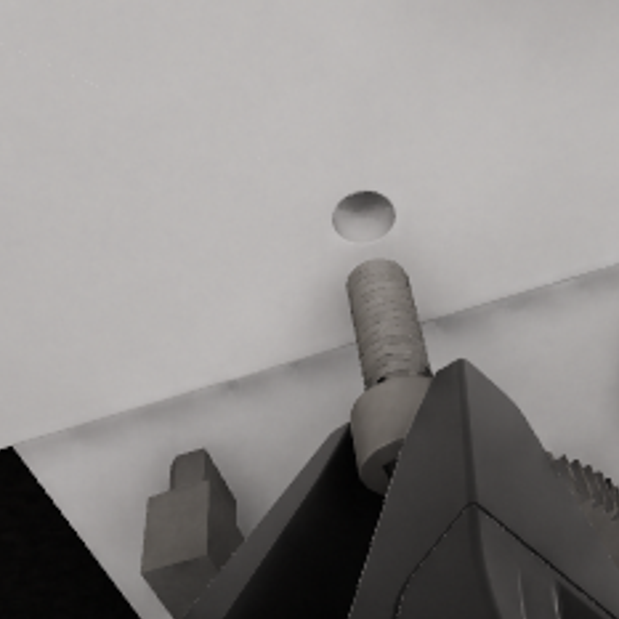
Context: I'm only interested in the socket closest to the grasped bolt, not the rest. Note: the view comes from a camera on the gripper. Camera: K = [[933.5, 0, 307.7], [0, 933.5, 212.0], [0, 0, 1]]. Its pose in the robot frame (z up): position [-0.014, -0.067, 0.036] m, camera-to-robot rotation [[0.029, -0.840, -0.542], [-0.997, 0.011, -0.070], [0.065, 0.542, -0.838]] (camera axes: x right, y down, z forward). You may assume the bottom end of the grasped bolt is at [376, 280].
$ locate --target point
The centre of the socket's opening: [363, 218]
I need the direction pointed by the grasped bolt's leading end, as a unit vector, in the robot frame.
[0.17, 0.04, -0.98]
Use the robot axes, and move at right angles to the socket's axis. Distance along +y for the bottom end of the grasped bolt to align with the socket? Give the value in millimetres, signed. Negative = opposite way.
0.0
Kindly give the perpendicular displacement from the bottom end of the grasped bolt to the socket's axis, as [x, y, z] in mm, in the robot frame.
[0.0, 0.0, 0.0]
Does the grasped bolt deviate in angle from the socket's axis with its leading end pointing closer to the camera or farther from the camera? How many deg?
10 degrees closer
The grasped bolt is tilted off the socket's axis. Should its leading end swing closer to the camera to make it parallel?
No
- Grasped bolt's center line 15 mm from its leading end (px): [396, 371]
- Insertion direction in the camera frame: [-0.07, -0.54, 0.84]
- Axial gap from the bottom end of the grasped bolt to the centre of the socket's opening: 14.9 mm
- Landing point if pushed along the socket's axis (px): [363, 218]
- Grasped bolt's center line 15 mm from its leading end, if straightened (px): [393, 357]
